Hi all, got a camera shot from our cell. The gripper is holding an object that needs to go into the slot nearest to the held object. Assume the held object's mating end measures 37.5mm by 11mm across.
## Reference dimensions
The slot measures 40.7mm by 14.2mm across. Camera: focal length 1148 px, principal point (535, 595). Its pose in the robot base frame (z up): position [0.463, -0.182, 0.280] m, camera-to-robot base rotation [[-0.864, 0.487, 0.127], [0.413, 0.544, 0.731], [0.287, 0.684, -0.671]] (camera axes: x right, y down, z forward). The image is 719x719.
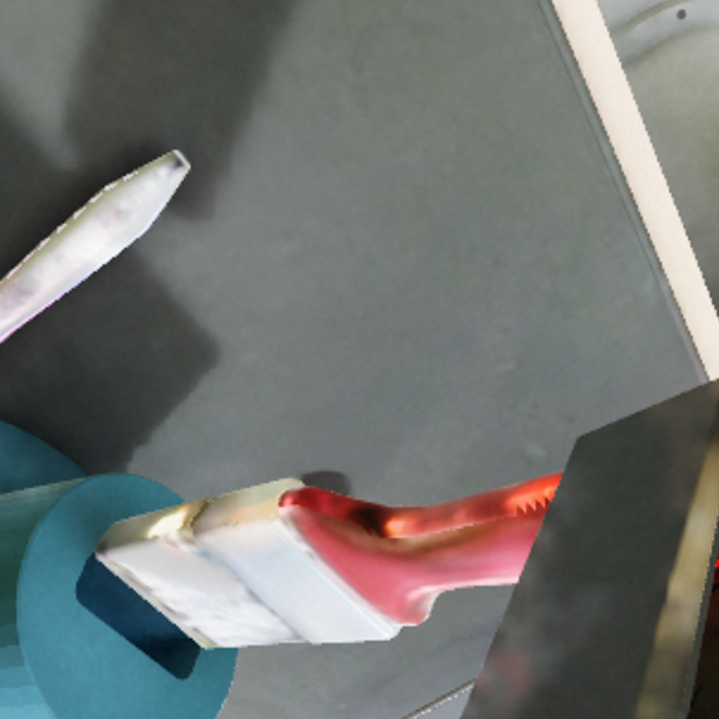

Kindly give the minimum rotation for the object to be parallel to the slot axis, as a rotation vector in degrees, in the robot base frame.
[-7, -12, -14]
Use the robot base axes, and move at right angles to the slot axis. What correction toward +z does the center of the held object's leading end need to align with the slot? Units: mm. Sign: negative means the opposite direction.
4.4
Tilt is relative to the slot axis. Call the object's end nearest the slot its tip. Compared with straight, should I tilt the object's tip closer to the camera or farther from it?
Closer to the camera.
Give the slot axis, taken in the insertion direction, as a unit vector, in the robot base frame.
[0.88, 0.00, -0.47]
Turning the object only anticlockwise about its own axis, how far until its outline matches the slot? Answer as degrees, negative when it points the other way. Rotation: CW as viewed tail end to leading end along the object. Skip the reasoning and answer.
8
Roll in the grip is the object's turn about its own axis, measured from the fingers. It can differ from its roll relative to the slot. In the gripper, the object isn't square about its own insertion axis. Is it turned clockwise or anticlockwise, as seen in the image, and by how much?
anticlockwise, 3°
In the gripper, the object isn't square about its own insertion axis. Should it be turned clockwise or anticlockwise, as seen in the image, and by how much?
clockwise, 3°
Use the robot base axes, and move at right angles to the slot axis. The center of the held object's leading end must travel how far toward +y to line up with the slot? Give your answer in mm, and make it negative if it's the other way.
4.6
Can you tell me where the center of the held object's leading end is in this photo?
(159, 587)
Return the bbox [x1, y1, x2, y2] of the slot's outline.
[70, 544, 204, 686]
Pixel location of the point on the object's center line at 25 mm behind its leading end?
(213, 578)
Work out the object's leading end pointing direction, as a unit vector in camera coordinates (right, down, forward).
[-0.71, 0.07, 0.70]
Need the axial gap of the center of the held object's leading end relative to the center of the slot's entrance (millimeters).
7.1
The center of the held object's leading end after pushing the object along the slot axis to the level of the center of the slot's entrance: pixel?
(136, 590)
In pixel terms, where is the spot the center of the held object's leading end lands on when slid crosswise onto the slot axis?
(164, 615)
